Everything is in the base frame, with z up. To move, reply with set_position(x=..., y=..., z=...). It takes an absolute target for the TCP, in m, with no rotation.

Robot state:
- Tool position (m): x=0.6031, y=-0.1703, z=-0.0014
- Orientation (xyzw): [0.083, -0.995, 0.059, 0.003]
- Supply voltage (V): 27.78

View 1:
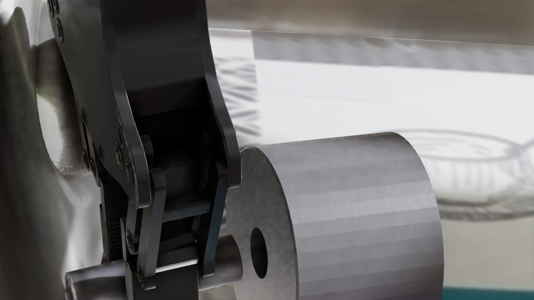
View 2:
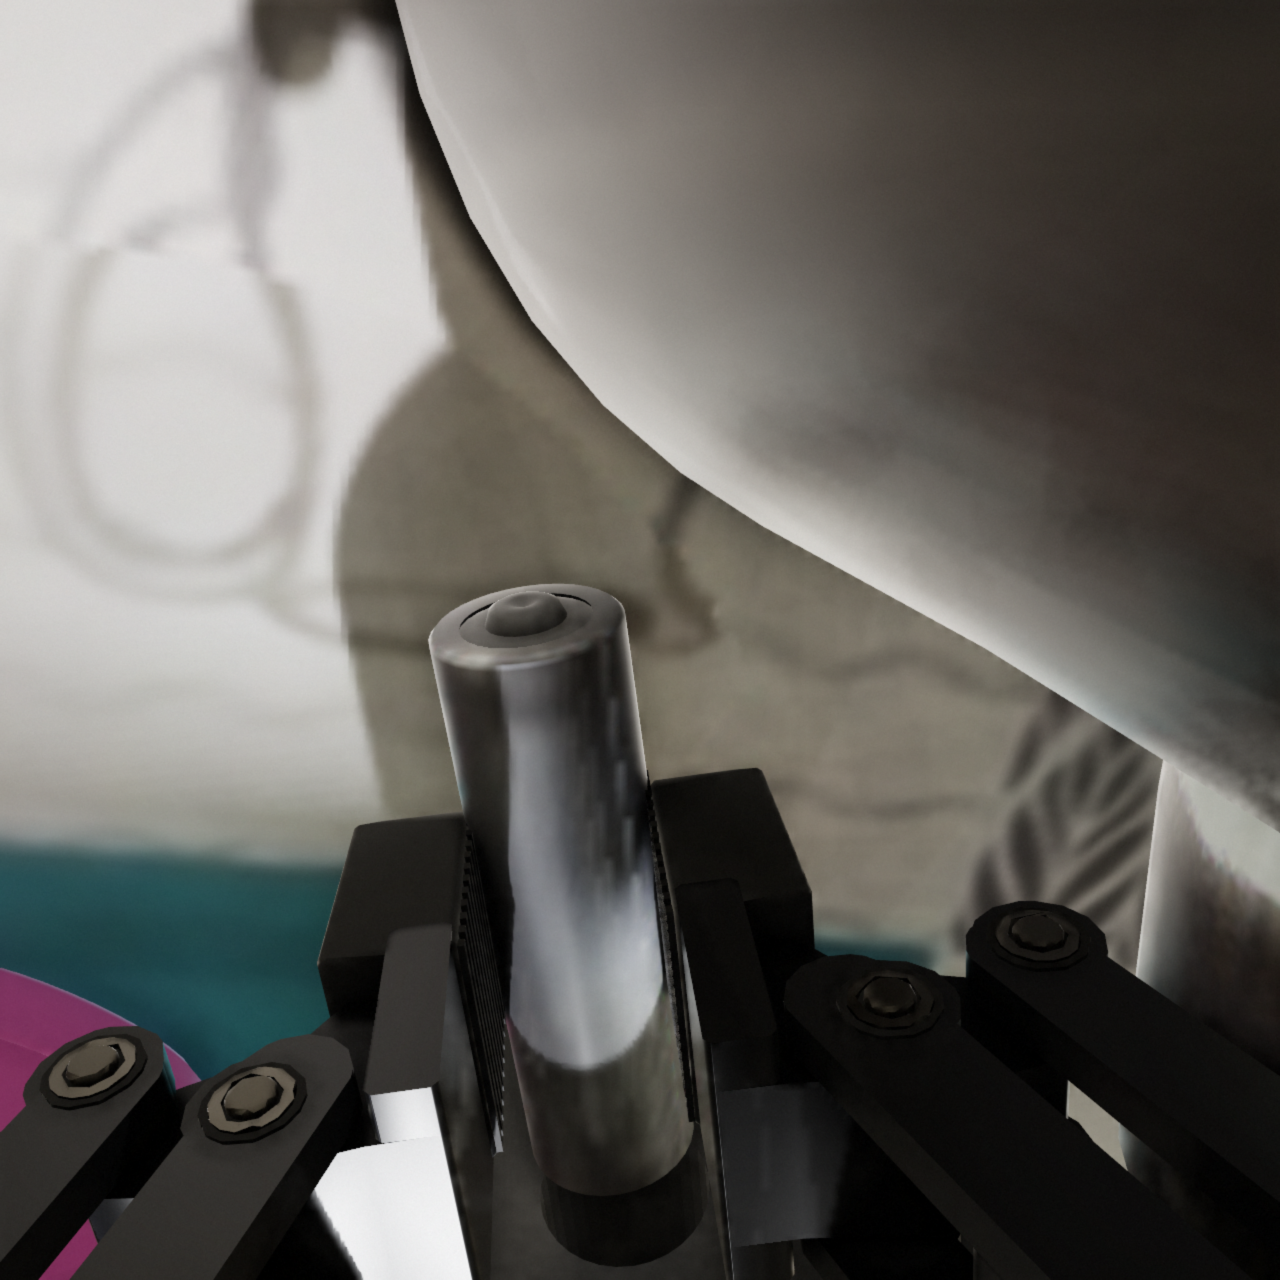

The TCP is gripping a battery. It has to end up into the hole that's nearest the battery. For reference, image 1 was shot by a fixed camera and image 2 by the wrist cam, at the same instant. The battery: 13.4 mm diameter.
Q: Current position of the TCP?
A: x=0.6031, y=-0.1703, z=-0.0014
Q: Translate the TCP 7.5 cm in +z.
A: set_position(x=0.6031, y=-0.1703, z=0.0736)
